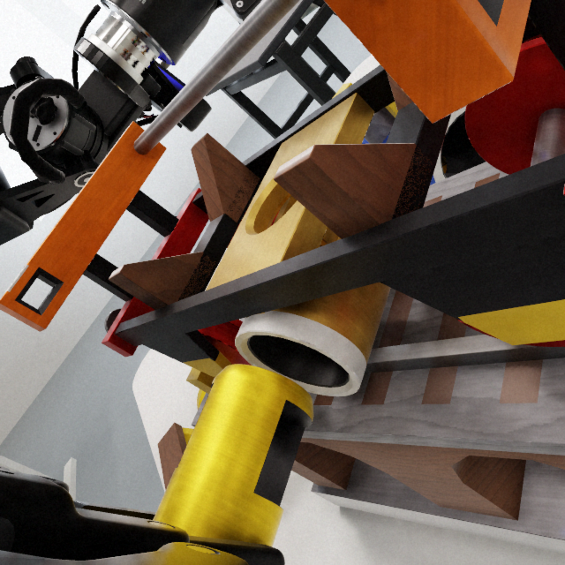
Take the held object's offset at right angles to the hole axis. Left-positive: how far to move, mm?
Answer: -5.5 mm
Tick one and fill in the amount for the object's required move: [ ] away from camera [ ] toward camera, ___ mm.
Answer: Toward camera, 1.9 mm
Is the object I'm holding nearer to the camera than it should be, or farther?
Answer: It's farther than it should be.
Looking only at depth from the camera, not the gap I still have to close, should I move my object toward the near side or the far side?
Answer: Toward the near side.
